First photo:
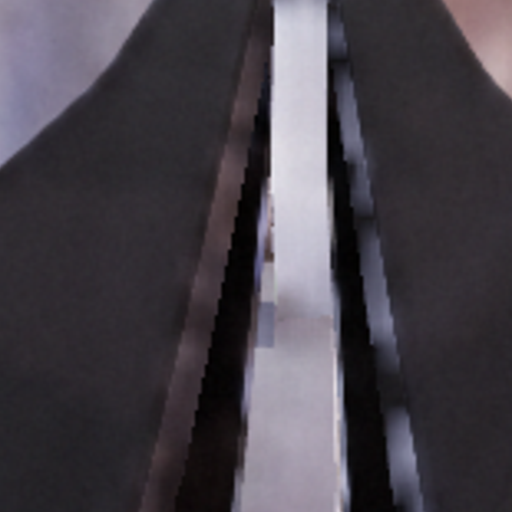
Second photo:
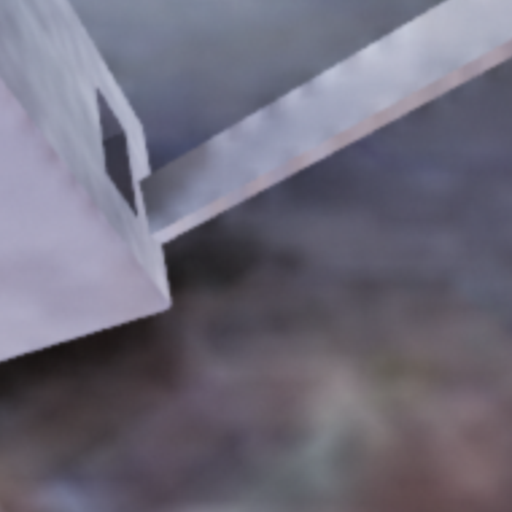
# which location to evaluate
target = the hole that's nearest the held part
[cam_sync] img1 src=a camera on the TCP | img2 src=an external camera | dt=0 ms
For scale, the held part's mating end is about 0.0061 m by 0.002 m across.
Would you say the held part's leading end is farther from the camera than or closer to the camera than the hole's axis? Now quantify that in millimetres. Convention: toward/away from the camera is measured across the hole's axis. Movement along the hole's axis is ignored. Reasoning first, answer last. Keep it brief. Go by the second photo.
The second photo: leading end at (150, 212), hole at (116, 150)
The first photo: leading end at (305, 310), hole at (217, 322)
Let g be the gap along the axis, d the offset away from the second photo's camera, and s the offset downward in the second photo
s ≈ 6.5 mm
In the second photo it looks 1.0 mm out along the axis: 0.97 g + 0.23 d - 0.01 s = 1.0
In the first photo it looks 9.1 mm across the axis (right is positive): -0.61 d + 0.79 s = 9.1
Solving: g = 2.6 mm, d = -6.5 mm
Answer: Closer, 6.5 mm
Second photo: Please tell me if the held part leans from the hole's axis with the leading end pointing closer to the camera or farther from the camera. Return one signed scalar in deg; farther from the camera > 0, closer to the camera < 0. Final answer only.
10
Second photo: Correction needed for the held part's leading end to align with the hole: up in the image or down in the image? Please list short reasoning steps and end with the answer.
Leading end at (150, 212), hole at (116, 150)
Gap along the axis ≈ 2.6 mm
Pushed straight in, it lands at (124, 221)
Its miss has a component of 68.7 px down in the image
Scale that way ≈ 10.64 px/mm
Offset = 68.7 / 10.64 = 6.5 mm
Answer: Up
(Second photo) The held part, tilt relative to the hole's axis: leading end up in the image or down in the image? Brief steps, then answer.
Leading end at (150, 212)
20 mm back along its center line: (356, 100)
If it were straight, that would be at (372, 134)
The difference has a component of 39.0 px up in the image
At about 12.38 px/mm, that's 39.0 / 12.38 = 3.2 mm
Its back end leans asin(3.2 / 20) = 9° that way, so its leading end points down in the image
Answer: Down
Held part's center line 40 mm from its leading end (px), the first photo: (307, 61)
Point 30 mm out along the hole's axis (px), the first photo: (212, 104)
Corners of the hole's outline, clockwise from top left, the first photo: (165, 298), (274, 300), (273, 347), (158, 344)
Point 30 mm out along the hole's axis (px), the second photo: (429, 33)
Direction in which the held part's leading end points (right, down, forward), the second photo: [-0.80, 0.40, 0.45]
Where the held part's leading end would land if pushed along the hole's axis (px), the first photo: (304, 327)
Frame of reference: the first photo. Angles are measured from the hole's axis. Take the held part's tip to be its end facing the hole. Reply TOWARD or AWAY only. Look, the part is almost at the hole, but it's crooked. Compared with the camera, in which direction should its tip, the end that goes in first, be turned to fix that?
TOWARD
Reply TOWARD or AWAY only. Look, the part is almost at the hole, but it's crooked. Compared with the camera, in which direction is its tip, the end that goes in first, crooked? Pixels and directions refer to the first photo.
AWAY
